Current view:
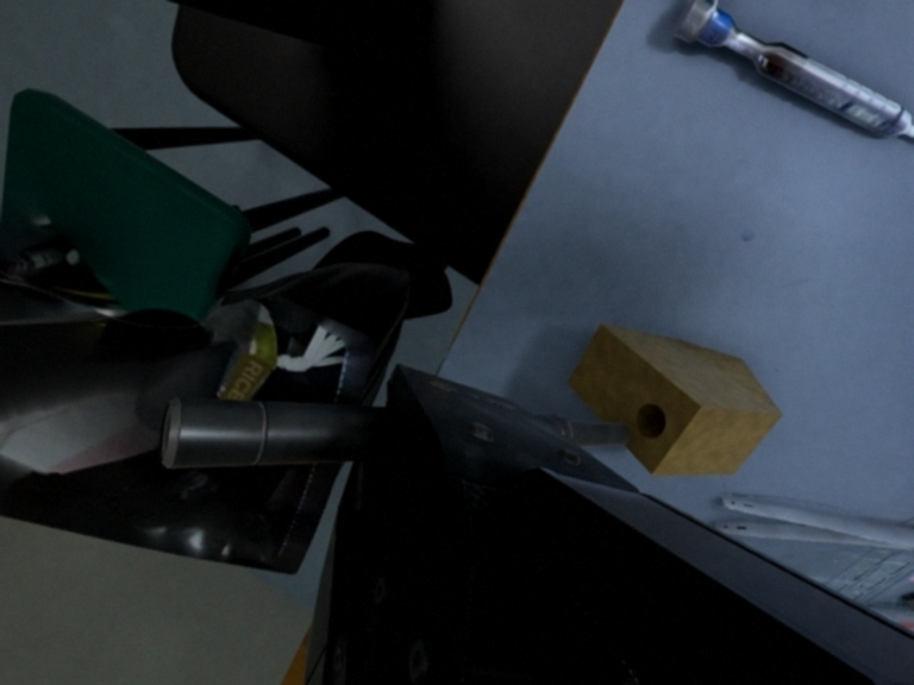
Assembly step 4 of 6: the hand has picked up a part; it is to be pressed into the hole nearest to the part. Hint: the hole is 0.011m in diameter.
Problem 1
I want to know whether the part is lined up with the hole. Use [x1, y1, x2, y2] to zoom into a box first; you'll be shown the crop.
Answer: [500, 350, 690, 540]
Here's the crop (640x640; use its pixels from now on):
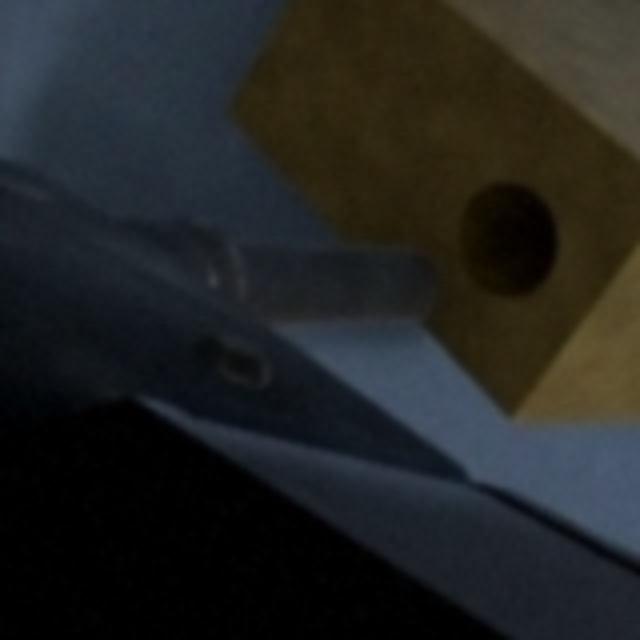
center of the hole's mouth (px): (506,240)
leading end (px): (413,284)
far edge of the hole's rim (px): (457,237)
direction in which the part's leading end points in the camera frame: [0.78, 0.12, 0.62]
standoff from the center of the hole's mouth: 14 mm
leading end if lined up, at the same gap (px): (407,232)
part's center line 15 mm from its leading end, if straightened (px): (293,278)
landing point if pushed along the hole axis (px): (512,289)
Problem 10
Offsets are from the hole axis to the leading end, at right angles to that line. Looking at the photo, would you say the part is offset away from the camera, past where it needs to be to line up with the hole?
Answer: No
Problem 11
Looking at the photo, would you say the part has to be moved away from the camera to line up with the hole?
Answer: Yes
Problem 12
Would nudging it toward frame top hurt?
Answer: No
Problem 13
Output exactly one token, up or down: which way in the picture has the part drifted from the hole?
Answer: down
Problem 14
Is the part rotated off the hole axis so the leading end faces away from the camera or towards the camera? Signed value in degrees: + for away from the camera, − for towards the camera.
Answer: 8
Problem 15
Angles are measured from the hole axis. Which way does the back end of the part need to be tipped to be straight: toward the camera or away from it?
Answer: The back end needs to be tipped away from the camera.
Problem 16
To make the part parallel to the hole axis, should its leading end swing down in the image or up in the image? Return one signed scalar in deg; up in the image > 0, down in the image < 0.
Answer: -1
